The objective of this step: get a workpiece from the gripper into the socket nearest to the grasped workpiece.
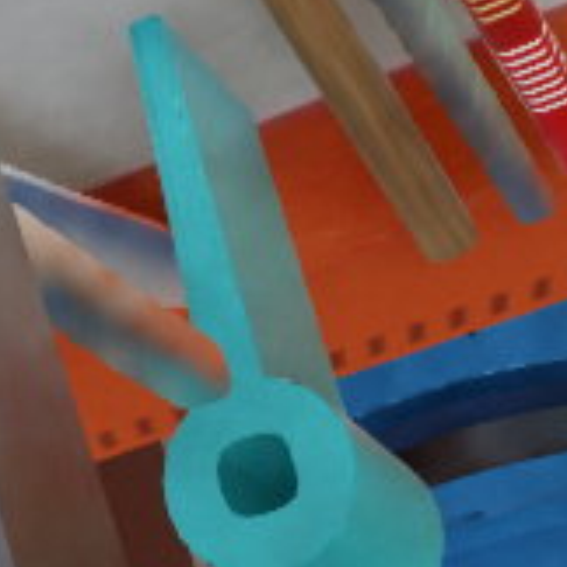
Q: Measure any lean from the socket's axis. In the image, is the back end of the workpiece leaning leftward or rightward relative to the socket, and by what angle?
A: Rightward, 5.7°

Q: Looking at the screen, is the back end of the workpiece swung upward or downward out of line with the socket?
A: downward

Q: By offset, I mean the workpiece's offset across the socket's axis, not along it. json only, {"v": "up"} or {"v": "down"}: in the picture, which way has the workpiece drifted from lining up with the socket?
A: {"v": "up"}

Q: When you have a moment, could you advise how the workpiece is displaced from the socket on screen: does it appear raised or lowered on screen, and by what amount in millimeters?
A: Raised, 3 mm

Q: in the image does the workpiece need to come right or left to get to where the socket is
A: left
